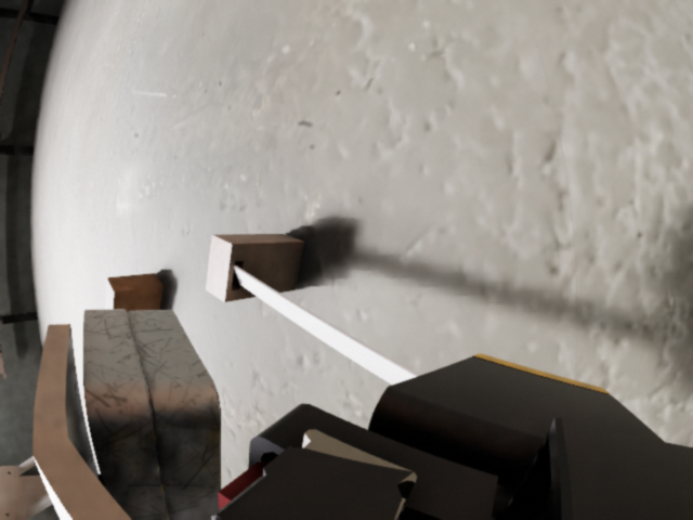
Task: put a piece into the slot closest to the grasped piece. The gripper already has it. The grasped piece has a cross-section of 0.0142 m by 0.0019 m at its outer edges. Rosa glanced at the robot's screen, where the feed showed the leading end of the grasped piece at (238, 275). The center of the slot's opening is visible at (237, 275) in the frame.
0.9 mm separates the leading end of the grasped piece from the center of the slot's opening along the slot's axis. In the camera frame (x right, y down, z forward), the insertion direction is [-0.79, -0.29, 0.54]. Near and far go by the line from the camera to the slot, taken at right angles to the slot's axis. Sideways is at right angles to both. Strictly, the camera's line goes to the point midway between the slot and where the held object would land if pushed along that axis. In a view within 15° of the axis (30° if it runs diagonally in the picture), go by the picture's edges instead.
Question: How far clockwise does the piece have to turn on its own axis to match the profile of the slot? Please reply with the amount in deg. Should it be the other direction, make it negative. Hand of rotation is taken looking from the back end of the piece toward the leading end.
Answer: 28

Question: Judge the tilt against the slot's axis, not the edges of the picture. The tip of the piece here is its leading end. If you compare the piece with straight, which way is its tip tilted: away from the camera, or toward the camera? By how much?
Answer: Away from the camera, 10 degrees

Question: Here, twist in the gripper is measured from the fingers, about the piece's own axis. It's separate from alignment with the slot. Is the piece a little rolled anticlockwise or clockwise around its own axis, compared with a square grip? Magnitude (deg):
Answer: 28 deg anticlockwise

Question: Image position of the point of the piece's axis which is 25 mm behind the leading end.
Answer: (257, 288)

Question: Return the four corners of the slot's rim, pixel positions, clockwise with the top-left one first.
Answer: (234, 261), (243, 260), (239, 289), (231, 290)

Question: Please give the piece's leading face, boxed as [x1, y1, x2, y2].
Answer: [233, 264, 242, 285]

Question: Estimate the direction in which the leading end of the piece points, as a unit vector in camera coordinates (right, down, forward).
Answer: [-0.68, -0.27, 0.68]

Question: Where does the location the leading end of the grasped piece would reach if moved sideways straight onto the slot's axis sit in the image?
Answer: (238, 276)

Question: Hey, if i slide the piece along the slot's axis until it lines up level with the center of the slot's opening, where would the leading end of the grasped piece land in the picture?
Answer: (237, 274)
